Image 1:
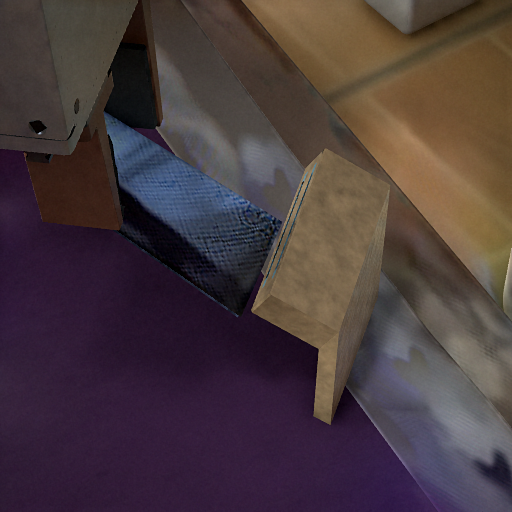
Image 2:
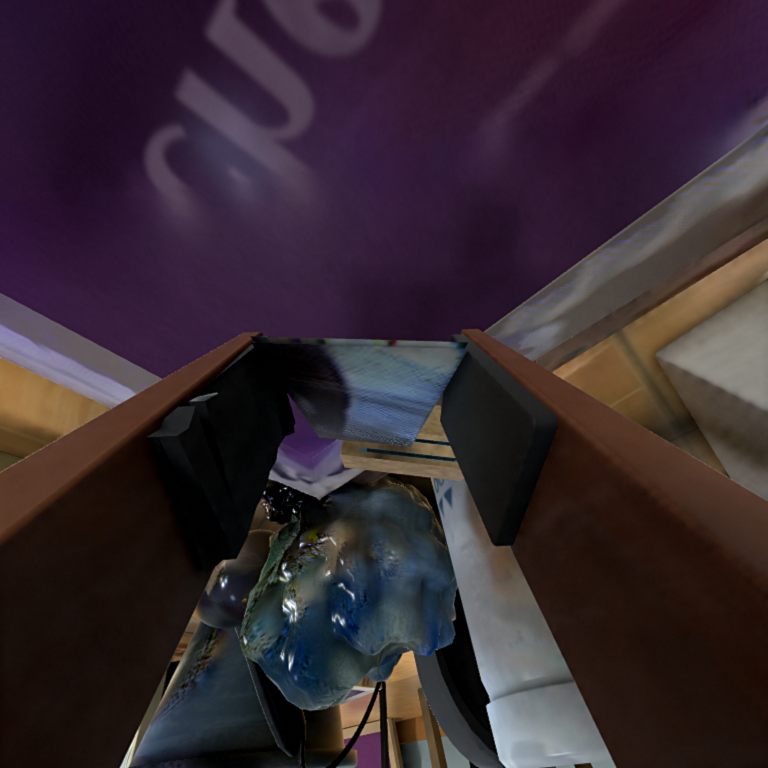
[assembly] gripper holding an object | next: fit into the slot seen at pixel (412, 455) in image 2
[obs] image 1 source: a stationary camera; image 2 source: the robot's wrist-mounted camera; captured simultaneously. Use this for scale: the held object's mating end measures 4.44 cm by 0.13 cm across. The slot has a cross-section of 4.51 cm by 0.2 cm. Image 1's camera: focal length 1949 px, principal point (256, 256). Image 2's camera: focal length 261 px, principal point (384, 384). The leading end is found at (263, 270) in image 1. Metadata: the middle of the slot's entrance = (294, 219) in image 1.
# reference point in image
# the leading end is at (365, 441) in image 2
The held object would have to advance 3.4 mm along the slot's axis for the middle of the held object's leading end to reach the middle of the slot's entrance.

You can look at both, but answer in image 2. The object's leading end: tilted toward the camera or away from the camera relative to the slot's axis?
away
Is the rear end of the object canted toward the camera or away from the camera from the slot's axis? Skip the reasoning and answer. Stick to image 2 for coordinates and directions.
toward
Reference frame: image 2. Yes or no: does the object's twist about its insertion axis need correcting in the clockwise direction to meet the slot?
Yes
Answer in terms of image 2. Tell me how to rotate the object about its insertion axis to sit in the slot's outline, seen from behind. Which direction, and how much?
Clockwise, 2 degrees
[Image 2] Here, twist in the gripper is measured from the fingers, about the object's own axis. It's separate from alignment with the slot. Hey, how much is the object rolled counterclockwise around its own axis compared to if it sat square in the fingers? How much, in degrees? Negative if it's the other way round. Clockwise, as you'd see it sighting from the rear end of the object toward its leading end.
-7
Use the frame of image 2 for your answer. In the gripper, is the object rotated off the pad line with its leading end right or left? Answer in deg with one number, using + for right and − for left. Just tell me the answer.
-1
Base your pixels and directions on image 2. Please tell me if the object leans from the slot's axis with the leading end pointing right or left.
left
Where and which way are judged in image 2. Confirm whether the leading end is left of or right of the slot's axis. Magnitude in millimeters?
left, 23.5 mm
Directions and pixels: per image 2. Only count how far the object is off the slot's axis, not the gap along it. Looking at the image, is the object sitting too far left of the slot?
Yes
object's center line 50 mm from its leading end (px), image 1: (144, 192)
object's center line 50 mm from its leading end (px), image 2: (363, 407)
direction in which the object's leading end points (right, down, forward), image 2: [-0.05, 0.41, 0.91]
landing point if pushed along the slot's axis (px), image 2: (365, 443)
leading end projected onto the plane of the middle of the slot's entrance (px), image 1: (271, 274)
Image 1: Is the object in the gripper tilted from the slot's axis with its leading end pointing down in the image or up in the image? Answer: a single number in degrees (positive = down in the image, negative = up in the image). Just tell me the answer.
4
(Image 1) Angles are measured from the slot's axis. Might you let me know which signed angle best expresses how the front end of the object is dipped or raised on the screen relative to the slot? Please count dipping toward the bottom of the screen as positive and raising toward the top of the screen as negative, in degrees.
+4°
